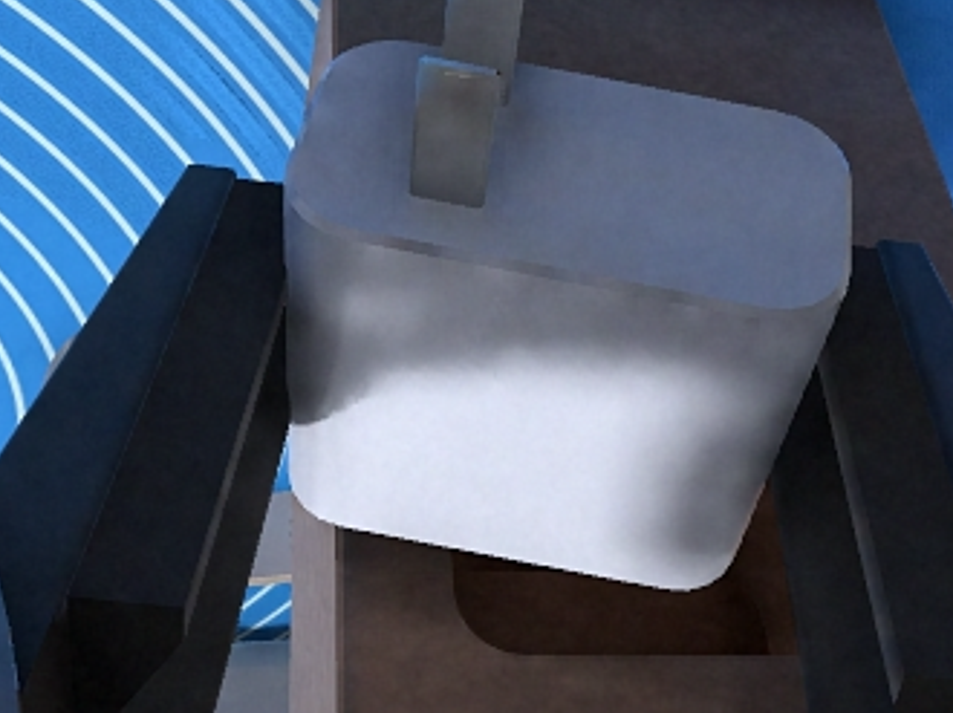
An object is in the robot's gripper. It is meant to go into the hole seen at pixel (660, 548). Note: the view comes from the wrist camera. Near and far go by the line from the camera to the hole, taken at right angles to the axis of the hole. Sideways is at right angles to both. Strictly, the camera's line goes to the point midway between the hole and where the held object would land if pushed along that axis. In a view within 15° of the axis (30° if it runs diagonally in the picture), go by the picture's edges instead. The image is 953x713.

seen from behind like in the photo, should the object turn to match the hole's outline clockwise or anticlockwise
anticlockwise
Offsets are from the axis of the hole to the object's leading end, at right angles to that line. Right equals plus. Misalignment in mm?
-18.2 mm
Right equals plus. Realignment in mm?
18.2 mm
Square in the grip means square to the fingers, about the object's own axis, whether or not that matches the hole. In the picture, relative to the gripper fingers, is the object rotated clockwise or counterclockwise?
It's rotated clockwise.
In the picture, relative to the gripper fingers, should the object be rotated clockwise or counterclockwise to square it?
It should be rotated counterclockwise.
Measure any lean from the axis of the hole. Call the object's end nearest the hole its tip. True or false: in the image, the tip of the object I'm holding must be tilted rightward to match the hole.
False
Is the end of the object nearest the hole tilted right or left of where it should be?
right
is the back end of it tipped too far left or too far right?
left
